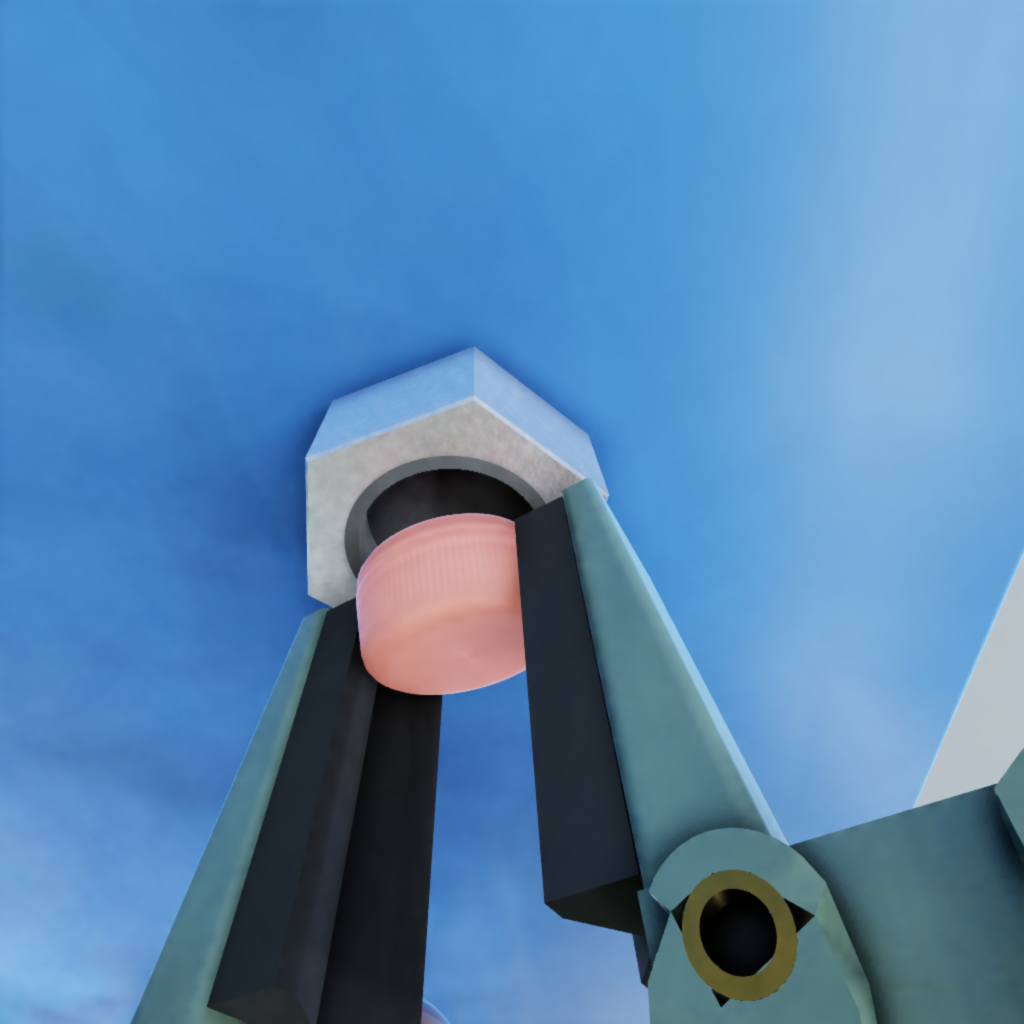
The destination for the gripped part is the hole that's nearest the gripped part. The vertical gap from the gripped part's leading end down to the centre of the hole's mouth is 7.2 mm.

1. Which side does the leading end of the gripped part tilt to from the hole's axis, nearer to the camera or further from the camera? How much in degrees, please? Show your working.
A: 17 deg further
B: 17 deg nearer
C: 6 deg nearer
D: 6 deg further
Leading end at (450, 566)
10 mm back along its center line: (462, 625)
If it were straight, that would be at (447, 612)
The difference has a component of 15.1 px further from the camera
At about 5.26 px/mm, that's 15.1 / 5.26 = 2.9 mm
Its tail end leans asin(2.9 / 10) = 17° that way, so its leading end points nearer to the camera
So: B
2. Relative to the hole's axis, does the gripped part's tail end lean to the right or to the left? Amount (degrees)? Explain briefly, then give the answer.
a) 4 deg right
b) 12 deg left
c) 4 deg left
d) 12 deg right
Leading end at (450, 566)
10 mm back along its center line: (462, 625)
If it were straight, that would be at (447, 612)
The difference has a component of 15.5 px to the right
At about 7.21 px/mm, that's 15.5 / 7.21 = 2.1 mm
Its tail end leans asin(2.1 / 10) = 12° that way, so its leading end points to the left
So: d
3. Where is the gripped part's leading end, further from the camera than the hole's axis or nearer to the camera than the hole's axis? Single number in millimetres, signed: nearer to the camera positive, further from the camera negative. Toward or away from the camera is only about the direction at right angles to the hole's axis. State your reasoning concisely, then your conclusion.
Leading end at (450, 566), hole at (452, 548)
Gap along the axis ≈ 7.2 mm
Pushed straight in, it lands at (451, 538)
Its miss has a component of 10.3 px nearer to the camera
Scale that way ≈ 4.95 px/mm
Offset = 10.3 / 4.95 = 2.1 mm
So: 2.1
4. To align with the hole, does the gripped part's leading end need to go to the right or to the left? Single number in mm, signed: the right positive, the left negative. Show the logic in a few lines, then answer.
Leading end at (450, 566), hole at (452, 548)
Gap along the axis ≈ 7.2 mm
Pushed straight in, it lands at (451, 538)
Its miss has a component of 1.0 px to the left
Scale that way ≈ 6.21 px/mm
Offset = 1.0 / 6.21 = 0.2 mm
So: 0.2
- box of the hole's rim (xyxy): [358, 469, 543, 615]
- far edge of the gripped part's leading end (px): (442, 613)
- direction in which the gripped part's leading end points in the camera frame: [-0.24, -0.77, 0.59]
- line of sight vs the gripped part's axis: 57 deg
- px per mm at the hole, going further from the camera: 4.9
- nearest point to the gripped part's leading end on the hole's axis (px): (450, 577)
